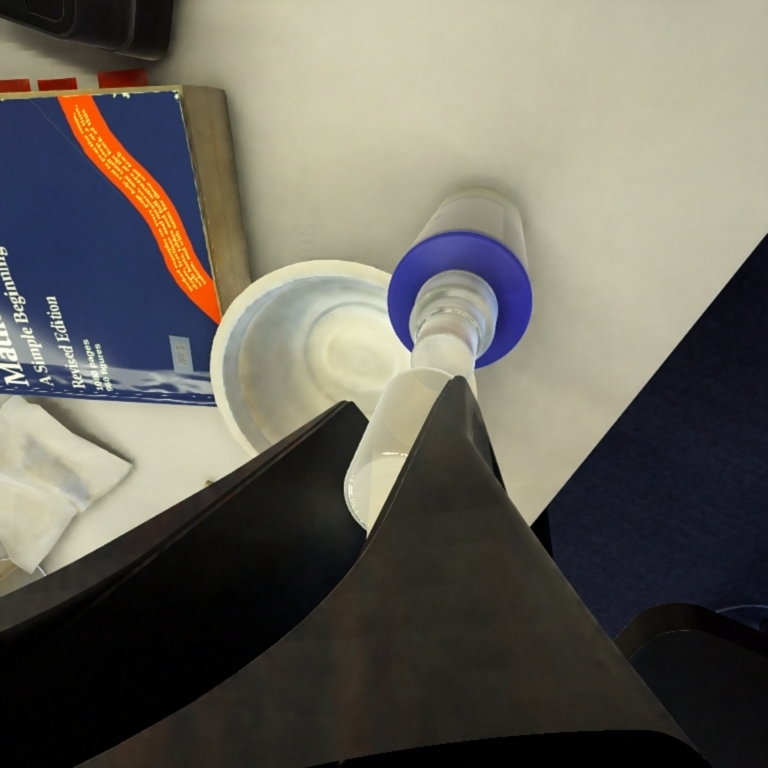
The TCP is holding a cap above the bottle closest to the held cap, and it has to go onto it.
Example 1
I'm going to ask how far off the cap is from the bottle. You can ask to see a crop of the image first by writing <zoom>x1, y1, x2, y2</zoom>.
<zoom>300, 280, 510, 490</zoom>
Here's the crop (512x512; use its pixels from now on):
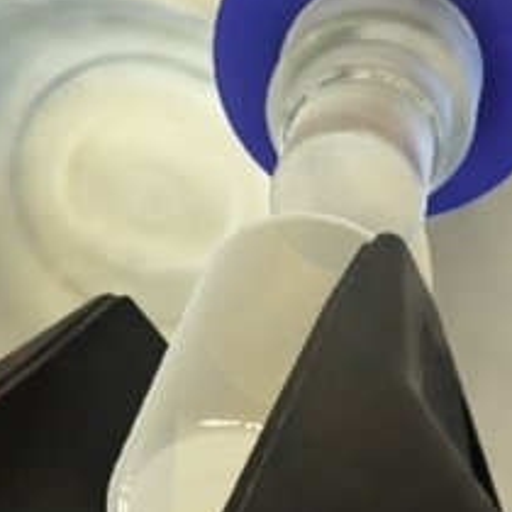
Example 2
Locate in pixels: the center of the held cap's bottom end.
(308, 318)
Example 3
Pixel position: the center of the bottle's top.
(345, 204)
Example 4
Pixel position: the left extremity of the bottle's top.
(268, 185)
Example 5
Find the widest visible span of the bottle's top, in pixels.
159
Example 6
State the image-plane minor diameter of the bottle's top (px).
143
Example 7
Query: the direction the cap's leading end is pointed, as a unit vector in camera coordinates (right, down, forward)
[0.21, -0.43, 0.88]
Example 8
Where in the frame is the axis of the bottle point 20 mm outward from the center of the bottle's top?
(324, 287)
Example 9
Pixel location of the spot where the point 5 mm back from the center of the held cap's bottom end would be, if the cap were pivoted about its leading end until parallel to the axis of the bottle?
(301, 344)
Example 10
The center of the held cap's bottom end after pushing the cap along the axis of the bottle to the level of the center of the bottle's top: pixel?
(335, 218)
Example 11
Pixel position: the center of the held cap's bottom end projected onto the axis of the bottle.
(320, 303)
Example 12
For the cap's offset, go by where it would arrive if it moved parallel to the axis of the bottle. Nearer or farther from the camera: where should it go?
nearer
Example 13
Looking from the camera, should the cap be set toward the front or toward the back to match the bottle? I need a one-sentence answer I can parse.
It should be set toward the front.
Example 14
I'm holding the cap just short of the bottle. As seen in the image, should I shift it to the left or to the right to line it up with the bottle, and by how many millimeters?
To the right, 0.7 mm
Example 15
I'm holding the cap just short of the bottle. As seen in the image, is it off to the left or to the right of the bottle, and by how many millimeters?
To the left, 0.7 mm
